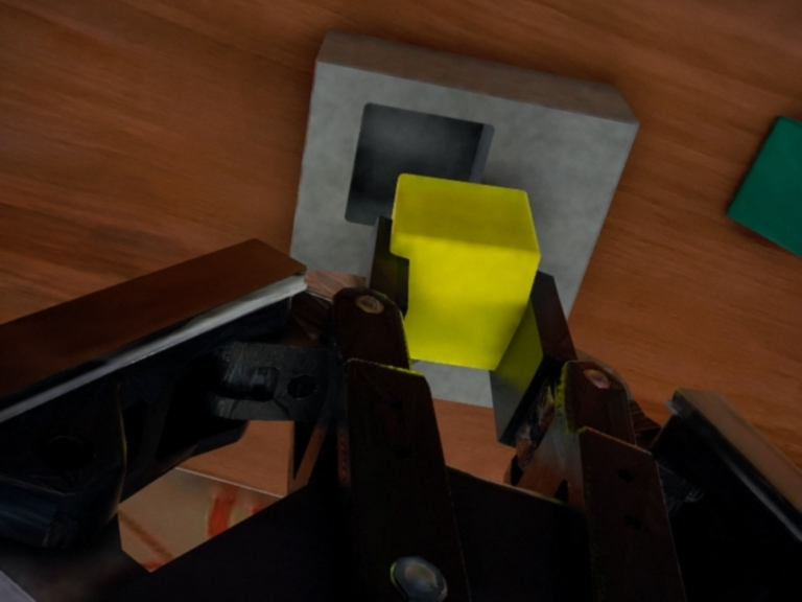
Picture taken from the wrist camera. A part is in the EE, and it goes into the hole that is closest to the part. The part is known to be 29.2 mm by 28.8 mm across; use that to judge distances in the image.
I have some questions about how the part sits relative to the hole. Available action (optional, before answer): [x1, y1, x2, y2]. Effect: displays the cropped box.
[310, 50, 640, 380]
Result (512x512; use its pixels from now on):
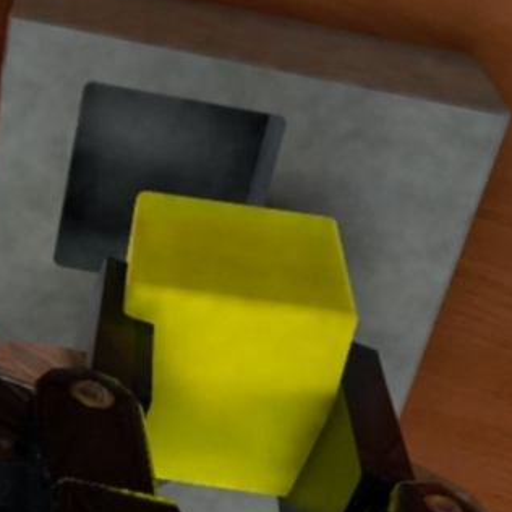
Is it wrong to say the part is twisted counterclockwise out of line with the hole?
No
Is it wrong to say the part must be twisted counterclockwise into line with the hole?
Yes
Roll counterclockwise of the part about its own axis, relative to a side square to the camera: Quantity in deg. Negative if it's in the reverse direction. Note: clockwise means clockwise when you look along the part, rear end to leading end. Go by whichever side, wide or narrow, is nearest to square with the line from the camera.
-12
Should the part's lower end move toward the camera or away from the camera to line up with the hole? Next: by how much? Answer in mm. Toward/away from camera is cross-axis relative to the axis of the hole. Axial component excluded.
Toward, 12 mm
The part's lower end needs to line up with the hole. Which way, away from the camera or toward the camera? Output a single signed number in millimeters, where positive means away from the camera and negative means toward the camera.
-12
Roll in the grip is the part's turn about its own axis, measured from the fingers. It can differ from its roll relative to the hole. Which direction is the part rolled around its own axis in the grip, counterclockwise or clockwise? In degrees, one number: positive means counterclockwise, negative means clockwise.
11
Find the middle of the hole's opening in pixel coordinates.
(166, 193)
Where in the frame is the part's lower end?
(219, 289)
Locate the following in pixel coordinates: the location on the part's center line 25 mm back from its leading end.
(222, 378)
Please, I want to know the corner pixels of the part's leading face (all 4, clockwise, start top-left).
(138, 184), (337, 215), (293, 385), (110, 358)
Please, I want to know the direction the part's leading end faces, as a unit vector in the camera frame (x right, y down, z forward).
[0.04, -0.53, 0.84]
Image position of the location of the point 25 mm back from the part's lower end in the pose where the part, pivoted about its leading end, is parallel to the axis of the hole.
(225, 378)
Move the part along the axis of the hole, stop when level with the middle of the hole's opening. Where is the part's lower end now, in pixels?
(217, 263)
